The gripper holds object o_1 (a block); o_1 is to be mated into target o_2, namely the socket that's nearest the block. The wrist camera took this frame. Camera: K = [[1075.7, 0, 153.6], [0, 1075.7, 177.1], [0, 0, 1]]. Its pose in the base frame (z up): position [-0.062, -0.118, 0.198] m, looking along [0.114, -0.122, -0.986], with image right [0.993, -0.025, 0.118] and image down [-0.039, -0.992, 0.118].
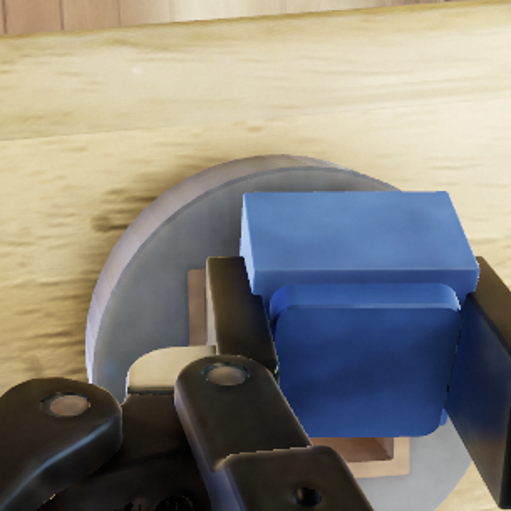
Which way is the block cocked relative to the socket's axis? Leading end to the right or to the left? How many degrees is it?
5.4° right

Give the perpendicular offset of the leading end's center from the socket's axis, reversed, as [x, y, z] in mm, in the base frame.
[-3.5, -20.1, 0.0]

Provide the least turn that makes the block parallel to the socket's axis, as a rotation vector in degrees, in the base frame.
[-27, 6, 0]

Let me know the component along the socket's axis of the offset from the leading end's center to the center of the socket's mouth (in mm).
9.7

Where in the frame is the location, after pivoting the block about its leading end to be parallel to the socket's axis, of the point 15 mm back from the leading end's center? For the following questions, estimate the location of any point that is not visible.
x=365, y=291

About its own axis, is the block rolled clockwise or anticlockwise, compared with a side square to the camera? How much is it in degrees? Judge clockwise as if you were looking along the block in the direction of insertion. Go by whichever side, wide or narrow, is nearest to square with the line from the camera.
15.6° clockwise

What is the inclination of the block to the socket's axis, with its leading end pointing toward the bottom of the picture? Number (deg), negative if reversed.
-27.4

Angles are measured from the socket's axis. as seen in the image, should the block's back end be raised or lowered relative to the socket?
it should be raised.

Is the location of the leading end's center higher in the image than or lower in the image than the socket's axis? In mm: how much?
20.2 mm higher

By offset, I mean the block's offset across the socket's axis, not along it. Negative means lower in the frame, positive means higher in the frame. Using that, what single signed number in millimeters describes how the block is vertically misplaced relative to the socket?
+20.2 mm

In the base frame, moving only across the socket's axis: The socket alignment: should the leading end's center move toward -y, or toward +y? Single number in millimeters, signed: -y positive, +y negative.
+20.1

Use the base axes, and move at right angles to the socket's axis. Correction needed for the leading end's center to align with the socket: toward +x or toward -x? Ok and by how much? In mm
3.5 mm -x

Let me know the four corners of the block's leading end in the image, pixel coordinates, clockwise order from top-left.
x=243, y=191, x=448, y=190, x=420, y=342, x=234, y=343

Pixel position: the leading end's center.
x=336, y=270

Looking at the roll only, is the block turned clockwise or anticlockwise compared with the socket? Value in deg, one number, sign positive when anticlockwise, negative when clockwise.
+0.4

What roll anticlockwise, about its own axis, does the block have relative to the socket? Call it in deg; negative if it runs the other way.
+0.4

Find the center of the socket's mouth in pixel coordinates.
x=301, y=374

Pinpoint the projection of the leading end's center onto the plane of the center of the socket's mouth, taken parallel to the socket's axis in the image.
x=320, y=259

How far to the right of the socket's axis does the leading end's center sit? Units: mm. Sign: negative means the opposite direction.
+3.0

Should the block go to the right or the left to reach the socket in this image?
The left

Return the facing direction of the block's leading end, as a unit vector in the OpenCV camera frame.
[-0.01, -0.56, 0.83]
